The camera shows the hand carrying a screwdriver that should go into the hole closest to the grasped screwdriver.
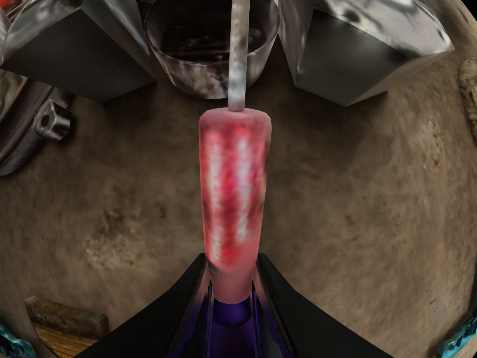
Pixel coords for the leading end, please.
(230, 288)

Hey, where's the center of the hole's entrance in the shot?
(230, 307)

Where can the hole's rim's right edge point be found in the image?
(254, 308)

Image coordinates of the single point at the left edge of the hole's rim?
(206, 305)

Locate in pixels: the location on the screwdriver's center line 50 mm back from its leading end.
(232, 206)

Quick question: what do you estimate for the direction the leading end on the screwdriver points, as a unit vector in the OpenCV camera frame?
[-0.04, 0.89, 0.46]

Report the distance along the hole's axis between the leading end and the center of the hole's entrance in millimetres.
19 mm

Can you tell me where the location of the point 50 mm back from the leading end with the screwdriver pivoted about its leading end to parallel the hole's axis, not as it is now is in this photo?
(235, 206)

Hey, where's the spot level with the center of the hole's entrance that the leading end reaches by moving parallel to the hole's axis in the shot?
(229, 307)

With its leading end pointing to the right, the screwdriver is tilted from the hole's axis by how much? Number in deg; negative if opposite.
1

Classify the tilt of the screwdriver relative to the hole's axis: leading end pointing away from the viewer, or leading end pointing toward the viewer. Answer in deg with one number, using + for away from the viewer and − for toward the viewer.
1

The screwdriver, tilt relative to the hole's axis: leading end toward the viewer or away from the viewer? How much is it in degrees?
away, 1°

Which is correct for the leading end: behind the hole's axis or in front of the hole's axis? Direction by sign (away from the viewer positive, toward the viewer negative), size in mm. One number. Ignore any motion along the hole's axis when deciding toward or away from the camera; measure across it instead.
0
